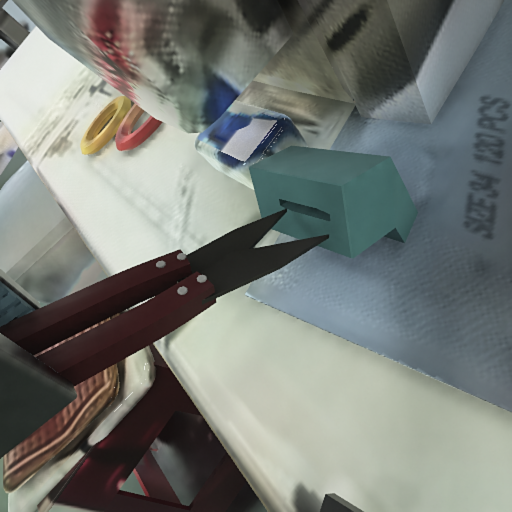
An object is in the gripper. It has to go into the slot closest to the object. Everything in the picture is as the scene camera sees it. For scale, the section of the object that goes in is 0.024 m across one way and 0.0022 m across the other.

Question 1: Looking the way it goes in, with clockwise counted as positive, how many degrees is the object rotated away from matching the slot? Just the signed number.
+10

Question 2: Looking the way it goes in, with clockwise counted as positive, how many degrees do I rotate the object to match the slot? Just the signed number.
-10

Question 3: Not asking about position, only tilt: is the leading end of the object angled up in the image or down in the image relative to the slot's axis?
Down

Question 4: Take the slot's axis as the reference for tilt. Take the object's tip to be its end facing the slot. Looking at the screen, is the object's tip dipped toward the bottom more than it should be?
Yes

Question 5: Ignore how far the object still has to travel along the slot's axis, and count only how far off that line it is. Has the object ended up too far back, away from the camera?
No

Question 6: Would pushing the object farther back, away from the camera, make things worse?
No

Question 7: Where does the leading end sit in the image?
[306, 222]

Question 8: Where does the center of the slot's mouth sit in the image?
[303, 209]

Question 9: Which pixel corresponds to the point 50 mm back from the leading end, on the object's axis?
[179, 286]

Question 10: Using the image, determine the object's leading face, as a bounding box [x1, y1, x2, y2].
[286, 208, 329, 237]

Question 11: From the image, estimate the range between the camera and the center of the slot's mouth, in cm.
14.5 cm

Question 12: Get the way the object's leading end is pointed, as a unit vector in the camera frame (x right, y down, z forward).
[0.81, -0.41, 0.42]

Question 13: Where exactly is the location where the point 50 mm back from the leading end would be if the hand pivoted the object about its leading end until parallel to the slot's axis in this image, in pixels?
[187, 297]

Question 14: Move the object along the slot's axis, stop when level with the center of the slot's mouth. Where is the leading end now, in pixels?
[311, 219]

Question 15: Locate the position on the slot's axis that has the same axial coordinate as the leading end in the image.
[298, 212]
